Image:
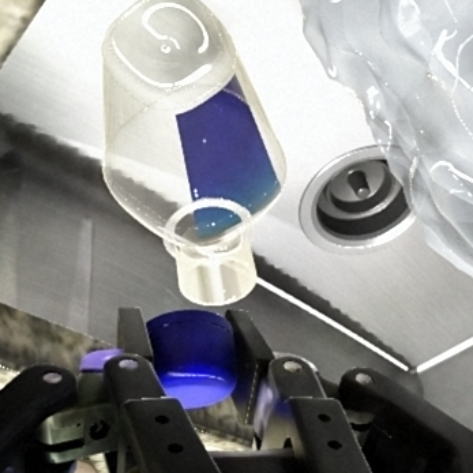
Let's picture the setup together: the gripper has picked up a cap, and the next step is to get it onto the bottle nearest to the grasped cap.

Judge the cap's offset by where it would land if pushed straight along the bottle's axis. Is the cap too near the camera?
No

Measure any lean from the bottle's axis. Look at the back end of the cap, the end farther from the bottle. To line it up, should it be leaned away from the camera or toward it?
Toward it

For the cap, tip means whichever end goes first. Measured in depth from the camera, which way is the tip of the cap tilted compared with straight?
Toward the camera

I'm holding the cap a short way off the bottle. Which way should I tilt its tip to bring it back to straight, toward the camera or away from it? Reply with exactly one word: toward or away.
away

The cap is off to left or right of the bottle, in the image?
Left

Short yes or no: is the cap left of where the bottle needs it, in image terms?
Yes
